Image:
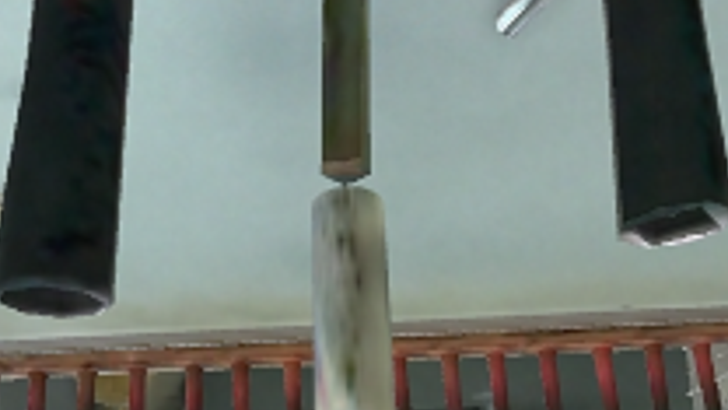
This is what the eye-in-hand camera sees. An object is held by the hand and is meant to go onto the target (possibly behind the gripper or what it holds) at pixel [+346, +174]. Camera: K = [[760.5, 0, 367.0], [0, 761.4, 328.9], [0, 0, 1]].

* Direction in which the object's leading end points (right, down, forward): [-0.04, -0.92, 0.40]
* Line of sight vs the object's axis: 58 deg
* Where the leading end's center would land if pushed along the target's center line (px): (347, 194)
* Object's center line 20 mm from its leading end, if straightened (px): (351, 318)
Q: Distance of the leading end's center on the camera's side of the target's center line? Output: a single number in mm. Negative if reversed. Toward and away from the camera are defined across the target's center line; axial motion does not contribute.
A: -7.4
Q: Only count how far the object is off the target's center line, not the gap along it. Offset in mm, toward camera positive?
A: -7.4 mm
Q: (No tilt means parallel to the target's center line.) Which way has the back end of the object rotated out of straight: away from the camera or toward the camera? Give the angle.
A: Toward the camera, 7°
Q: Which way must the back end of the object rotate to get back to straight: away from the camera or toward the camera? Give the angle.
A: Away from the camera, 7°
